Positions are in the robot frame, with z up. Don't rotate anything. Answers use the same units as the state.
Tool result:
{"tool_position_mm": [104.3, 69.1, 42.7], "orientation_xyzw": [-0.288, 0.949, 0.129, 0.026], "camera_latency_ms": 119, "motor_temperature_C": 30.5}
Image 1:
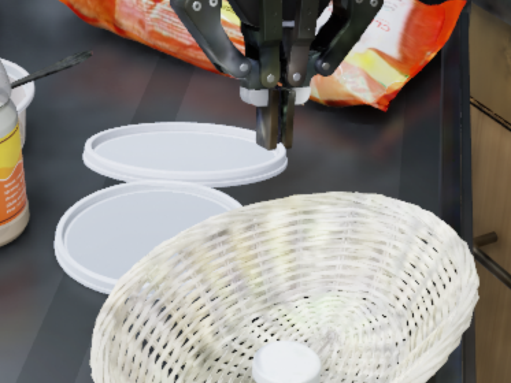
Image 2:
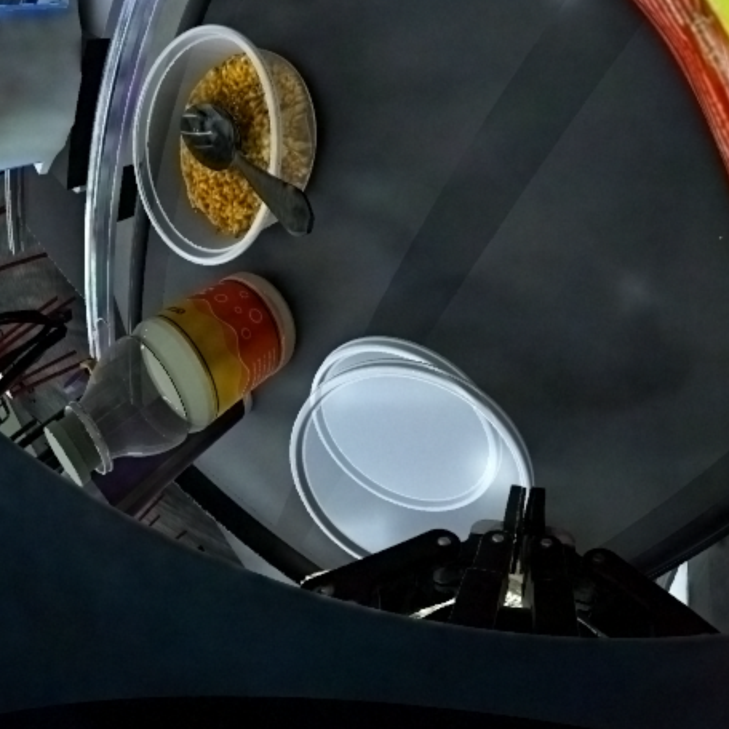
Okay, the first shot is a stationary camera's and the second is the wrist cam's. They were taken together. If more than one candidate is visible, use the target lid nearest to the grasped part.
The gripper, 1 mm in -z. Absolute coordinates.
[104.3, 69.1, 41.7]

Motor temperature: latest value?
30.5 C
